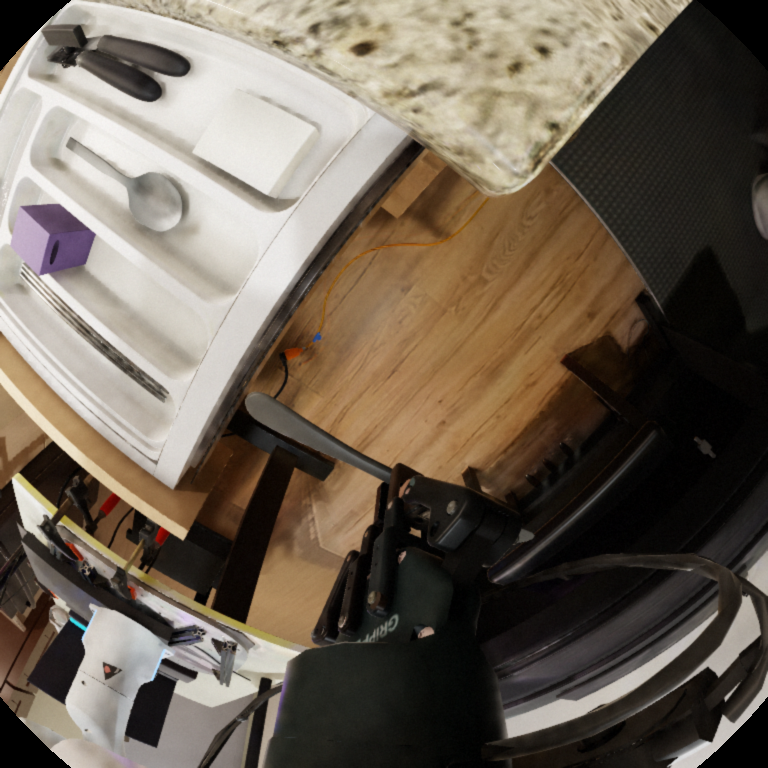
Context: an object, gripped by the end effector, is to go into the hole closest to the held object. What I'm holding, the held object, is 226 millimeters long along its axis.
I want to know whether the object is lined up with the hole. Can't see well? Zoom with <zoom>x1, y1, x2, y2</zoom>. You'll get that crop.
<zoom>0, 180, 450, 630</zoom>
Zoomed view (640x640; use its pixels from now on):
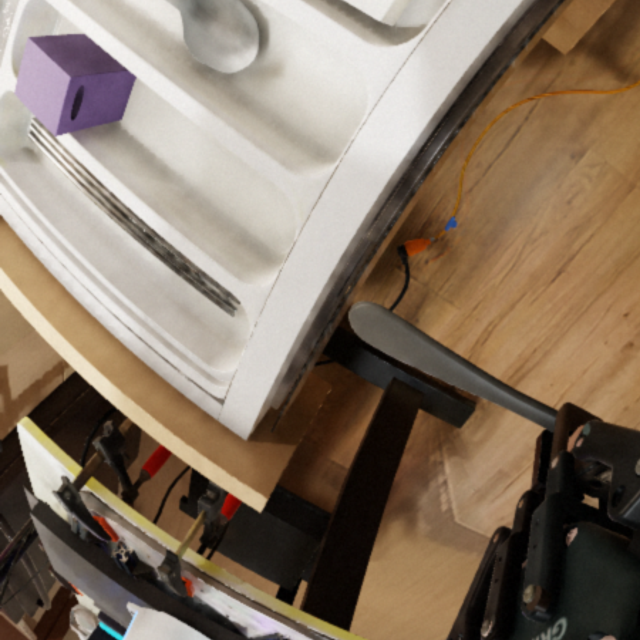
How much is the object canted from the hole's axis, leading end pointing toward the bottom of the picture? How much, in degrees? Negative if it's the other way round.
2.9
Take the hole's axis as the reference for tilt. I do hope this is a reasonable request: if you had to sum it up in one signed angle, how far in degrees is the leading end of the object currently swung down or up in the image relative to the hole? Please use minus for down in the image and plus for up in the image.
-2.9°
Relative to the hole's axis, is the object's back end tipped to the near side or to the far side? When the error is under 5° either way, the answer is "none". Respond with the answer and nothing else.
Near side
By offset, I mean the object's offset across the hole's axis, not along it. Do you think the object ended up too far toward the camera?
Yes
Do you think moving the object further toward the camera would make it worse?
Yes
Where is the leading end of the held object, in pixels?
(350, 309)
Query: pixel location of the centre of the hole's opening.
(77, 103)
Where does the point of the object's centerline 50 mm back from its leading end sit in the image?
(451, 368)
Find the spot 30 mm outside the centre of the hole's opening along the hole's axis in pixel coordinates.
(105, 128)
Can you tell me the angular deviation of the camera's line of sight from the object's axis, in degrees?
79.3°
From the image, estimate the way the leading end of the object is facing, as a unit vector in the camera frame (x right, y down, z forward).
[-0.86, -0.50, -0.14]
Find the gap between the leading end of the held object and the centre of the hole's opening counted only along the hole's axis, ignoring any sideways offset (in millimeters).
196 mm
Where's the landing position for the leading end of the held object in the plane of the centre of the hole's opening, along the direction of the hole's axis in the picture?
(69, 88)
